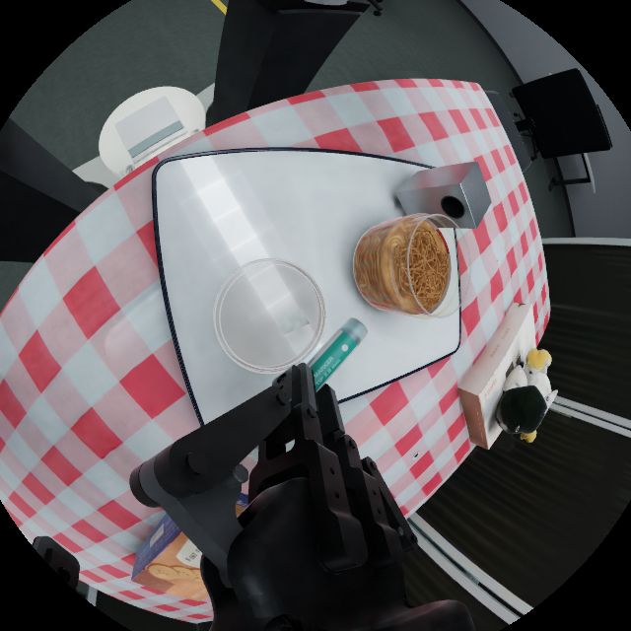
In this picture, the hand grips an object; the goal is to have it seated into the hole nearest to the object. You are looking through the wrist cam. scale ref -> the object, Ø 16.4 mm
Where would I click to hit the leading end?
[359, 324]
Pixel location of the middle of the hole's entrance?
[452, 207]
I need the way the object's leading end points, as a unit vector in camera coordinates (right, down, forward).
[0.67, -0.71, 0.22]
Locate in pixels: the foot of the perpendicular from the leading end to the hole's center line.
[361, 322]
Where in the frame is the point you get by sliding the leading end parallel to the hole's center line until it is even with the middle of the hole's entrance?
[448, 212]
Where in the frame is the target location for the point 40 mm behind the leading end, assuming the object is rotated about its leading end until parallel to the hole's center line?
[317, 373]
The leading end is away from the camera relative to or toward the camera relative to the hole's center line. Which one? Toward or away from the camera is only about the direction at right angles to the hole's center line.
Away
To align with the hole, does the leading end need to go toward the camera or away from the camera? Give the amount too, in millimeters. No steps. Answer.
Toward, 7 mm
